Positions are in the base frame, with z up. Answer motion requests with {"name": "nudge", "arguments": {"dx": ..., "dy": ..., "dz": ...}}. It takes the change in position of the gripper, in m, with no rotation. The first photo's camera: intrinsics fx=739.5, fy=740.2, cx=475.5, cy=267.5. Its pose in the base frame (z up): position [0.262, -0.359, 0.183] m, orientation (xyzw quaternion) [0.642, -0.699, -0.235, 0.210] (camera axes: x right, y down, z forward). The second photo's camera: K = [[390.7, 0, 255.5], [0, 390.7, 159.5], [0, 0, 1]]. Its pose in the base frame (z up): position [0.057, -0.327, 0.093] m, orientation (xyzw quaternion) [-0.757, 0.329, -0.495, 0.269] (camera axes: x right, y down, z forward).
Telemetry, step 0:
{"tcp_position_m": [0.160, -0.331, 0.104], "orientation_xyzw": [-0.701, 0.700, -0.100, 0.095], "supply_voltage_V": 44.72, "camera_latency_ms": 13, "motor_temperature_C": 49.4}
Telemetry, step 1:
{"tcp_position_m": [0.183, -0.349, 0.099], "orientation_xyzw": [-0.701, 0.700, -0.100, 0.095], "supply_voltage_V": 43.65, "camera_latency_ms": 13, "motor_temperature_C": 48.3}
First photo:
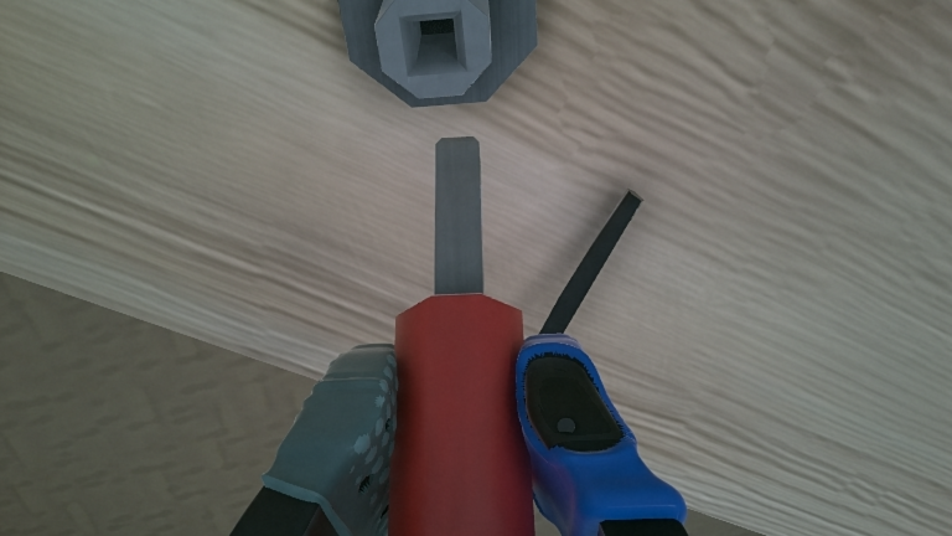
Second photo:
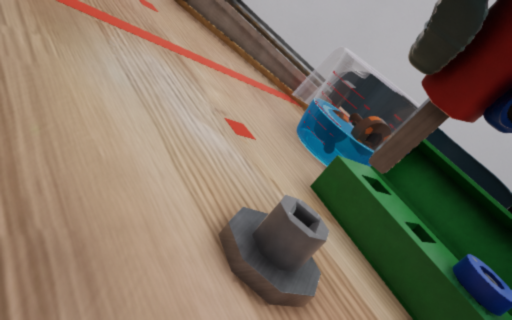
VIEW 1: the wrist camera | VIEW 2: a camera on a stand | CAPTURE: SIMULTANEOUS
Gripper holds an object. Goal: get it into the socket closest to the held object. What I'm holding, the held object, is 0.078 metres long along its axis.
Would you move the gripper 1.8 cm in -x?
{"name": "nudge", "arguments": {"dx": -0.018, "dy": 0.000, "dz": 0.000}}
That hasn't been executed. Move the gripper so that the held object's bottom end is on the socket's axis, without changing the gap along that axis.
{"name": "nudge", "arguments": {"dx": 0.006, "dy": 0.006, "dz": 0.000}}
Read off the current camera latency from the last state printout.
13 ms
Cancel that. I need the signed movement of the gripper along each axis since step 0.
[0.023, -0.018, -0.005]
